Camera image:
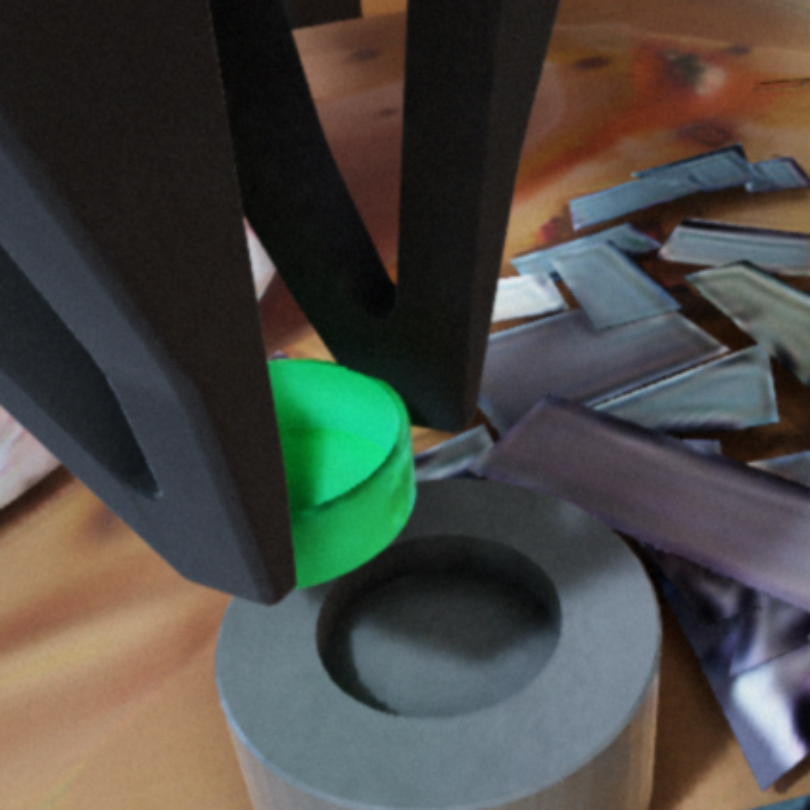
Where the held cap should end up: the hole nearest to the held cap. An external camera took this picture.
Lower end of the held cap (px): (289, 507)
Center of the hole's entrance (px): (439, 618)
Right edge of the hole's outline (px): (558, 596)
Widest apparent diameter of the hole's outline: 248 px
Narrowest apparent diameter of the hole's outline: 181 px
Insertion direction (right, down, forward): [0.03, 0.78, 0.62]
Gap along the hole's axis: 2.00 cm
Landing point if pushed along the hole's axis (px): (314, 625)
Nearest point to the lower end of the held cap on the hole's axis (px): (425, 500)

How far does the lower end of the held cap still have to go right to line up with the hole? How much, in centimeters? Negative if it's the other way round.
1.55

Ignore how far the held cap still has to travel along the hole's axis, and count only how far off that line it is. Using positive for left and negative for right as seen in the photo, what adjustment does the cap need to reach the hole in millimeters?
-15.5 mm
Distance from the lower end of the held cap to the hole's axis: 1.58 cm
